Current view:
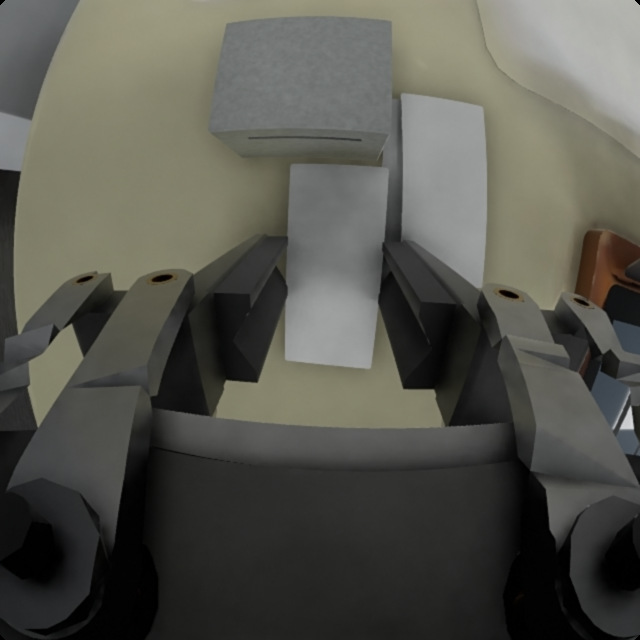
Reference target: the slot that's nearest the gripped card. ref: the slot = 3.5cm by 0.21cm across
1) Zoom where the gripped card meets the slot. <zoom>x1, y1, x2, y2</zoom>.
<zoom>190, 100, 540, 450</zoom>
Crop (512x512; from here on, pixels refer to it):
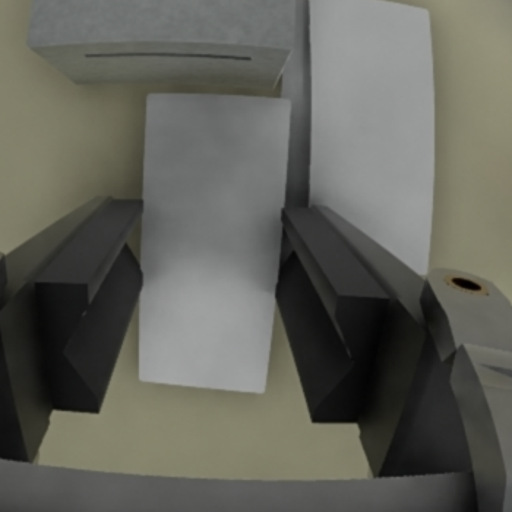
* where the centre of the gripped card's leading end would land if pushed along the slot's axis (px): [219, 75]
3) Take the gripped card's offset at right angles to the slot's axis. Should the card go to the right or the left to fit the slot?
It should go to the left.
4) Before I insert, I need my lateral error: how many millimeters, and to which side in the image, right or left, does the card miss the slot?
12.0 mm, right
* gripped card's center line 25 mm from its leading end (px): [212, 197]
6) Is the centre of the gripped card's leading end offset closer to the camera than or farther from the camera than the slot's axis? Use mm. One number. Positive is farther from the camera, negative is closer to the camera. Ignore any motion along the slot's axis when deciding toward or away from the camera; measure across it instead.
14.0
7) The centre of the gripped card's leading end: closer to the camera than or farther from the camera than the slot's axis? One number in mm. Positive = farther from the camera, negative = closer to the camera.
14.0
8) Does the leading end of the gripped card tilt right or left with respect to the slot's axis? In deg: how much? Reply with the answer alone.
1° left
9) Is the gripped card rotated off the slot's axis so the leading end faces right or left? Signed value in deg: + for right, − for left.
-1
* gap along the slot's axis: 4.8 mm
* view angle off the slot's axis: 71°
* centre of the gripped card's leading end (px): [218, 94]
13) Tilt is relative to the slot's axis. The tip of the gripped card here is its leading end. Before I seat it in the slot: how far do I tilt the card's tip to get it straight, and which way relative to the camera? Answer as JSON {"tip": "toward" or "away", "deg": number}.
{"tip": "away", "deg": 3}
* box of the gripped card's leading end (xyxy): [147, 93, 291, 100]
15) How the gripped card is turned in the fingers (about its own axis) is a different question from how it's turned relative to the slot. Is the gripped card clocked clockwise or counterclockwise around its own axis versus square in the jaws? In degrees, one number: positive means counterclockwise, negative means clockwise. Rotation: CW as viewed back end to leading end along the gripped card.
6
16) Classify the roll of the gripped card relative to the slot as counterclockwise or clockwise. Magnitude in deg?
4° counterclockwise
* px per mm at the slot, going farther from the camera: 1.5
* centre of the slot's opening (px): [166, 54]
